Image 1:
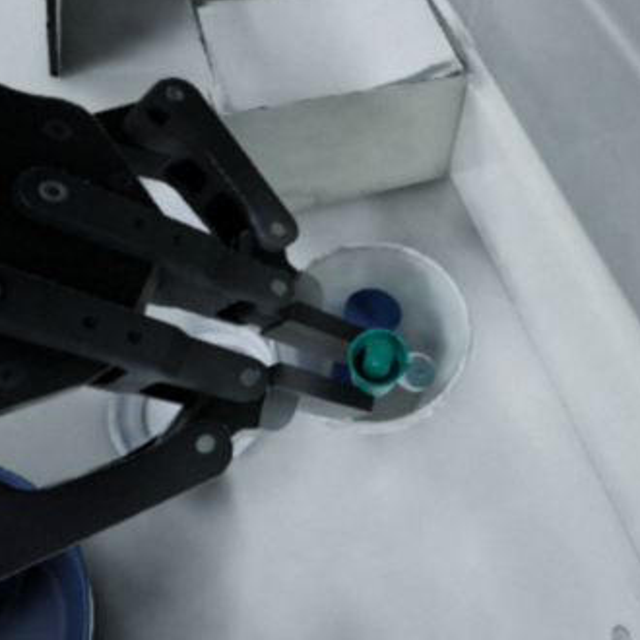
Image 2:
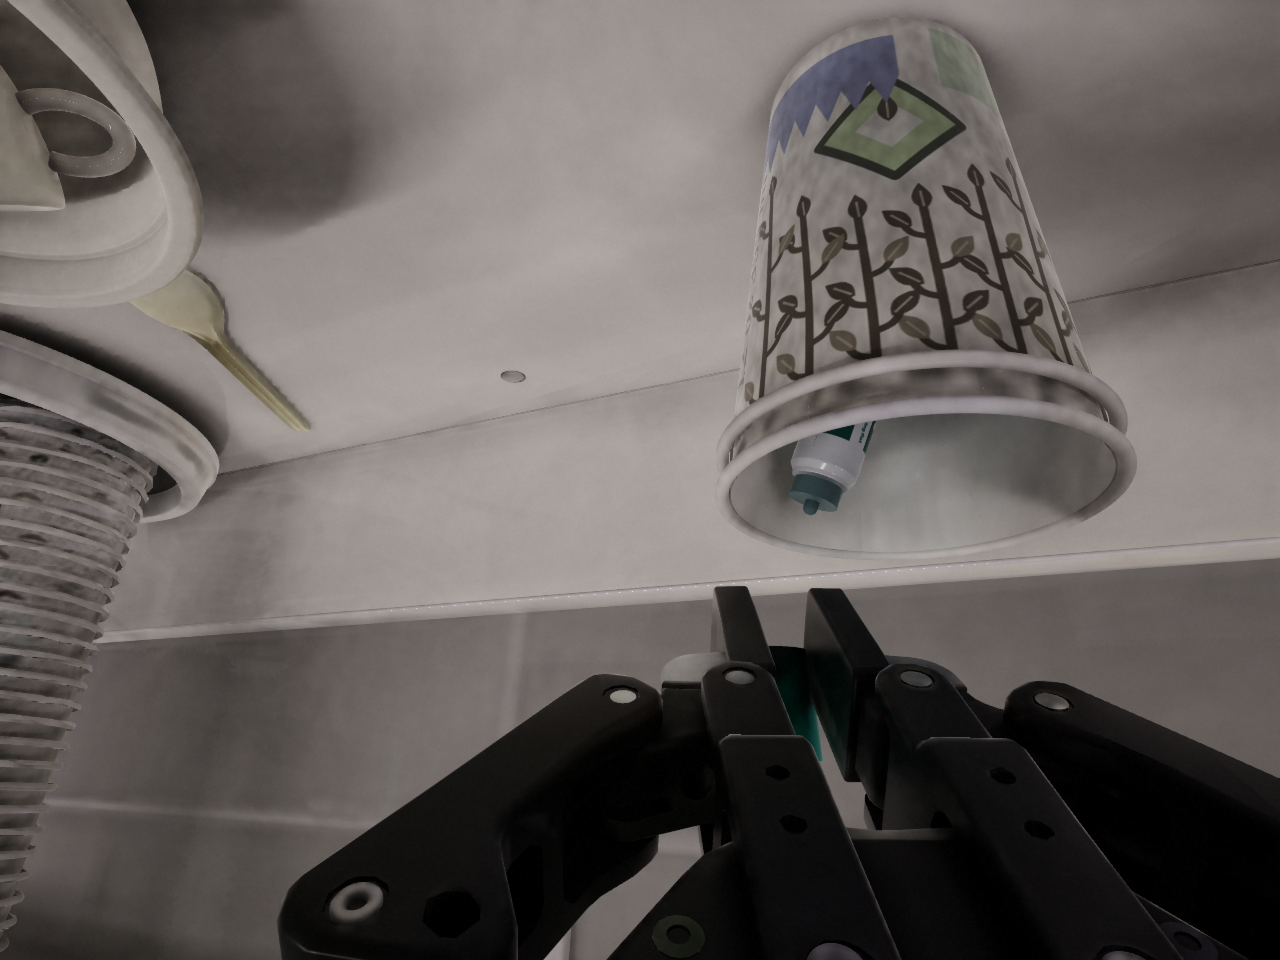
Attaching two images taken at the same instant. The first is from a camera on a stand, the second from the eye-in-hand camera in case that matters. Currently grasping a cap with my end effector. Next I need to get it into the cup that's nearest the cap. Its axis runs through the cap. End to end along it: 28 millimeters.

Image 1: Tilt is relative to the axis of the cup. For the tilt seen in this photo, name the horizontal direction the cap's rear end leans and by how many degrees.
Right, 5°
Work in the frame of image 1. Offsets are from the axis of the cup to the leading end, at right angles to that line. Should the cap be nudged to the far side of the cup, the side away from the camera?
Yes
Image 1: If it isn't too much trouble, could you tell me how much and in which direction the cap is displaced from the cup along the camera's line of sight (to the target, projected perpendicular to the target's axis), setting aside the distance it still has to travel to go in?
31 mm toward the camera
